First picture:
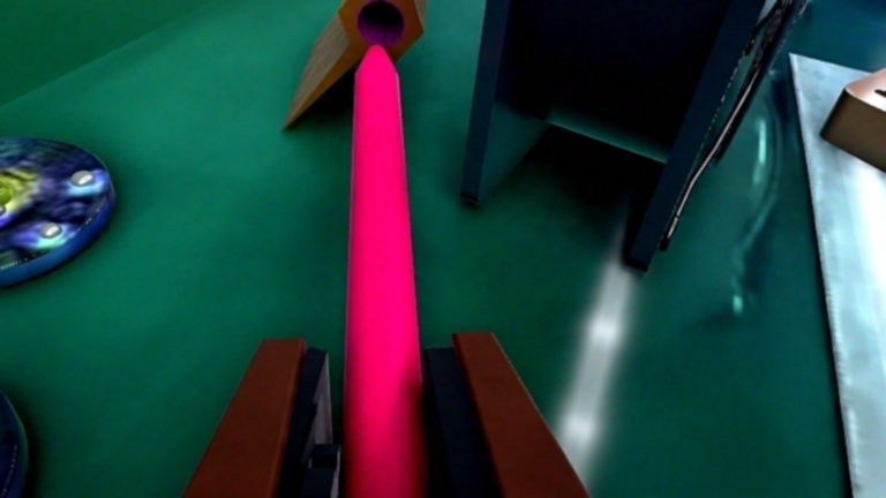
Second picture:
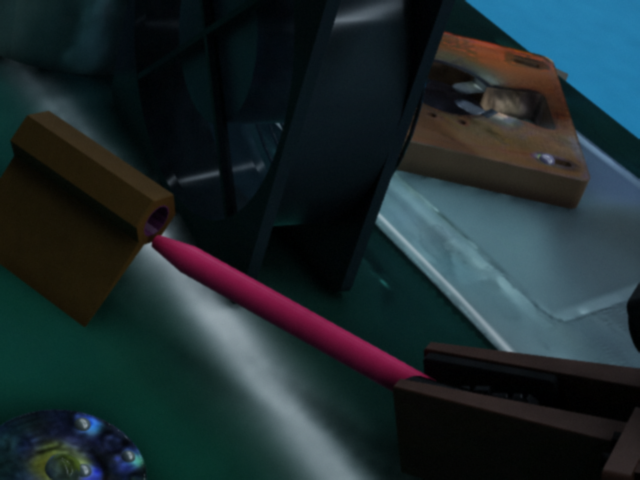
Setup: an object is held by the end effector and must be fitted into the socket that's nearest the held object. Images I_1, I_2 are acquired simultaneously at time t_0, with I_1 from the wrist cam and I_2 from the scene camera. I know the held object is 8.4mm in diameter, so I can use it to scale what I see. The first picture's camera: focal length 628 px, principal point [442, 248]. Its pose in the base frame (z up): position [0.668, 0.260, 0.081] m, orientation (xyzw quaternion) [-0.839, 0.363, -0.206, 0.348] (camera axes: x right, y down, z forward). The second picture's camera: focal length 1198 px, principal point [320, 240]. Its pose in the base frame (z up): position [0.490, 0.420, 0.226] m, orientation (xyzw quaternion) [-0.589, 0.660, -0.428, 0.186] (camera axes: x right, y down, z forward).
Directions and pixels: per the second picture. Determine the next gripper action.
Swing the object's tail end 5 deg toward the bottom of the picture and 3 deg to the near side, pivoting on its leading end. Move the object 4.8 mm toward the top of the picture and 3.3 mm to the near side. Then push it straight in.
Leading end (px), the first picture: [376, 54]
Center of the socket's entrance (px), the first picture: [380, 23]
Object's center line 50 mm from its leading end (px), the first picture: [379, 200]
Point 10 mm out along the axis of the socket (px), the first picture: [376, 45]
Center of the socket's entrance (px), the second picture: [156, 220]
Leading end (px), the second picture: [155, 241]
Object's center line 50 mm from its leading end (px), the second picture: [304, 324]
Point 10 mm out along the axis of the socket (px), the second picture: [183, 239]
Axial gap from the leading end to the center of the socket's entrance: 1.7 mm
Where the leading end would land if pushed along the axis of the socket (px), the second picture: [151, 238]
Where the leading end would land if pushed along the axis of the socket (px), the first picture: [376, 50]
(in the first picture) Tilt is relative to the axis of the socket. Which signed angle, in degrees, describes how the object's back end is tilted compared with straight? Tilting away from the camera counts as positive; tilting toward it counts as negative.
-3°
